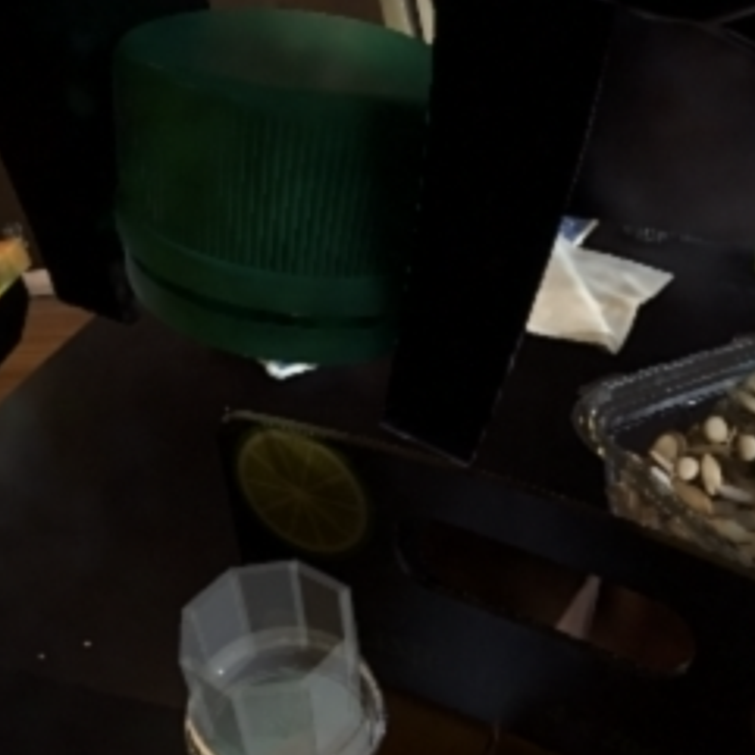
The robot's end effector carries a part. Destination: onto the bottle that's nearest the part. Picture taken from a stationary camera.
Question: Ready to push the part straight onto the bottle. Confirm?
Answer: No. Swing the part's top 13.5° left and 12.1° to the far side, pivoting on its bottom. Move the part 7.9 mm left. Then slide it straight on.
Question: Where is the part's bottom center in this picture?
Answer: (285, 270)
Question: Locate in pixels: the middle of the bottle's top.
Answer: (266, 624)
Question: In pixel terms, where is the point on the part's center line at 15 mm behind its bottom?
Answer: (300, 95)
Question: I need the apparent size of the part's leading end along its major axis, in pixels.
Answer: 315 px
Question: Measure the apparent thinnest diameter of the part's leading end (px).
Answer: 161 px
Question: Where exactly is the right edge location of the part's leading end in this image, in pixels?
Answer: (432, 278)
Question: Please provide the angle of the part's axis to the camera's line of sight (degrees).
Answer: 58.6°
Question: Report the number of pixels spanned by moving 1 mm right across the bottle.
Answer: 9.0
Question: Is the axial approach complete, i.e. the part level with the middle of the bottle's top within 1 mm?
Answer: No
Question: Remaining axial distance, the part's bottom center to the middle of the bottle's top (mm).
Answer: 38.7 mm
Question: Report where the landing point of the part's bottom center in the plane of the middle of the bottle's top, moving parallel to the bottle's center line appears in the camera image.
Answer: (335, 605)
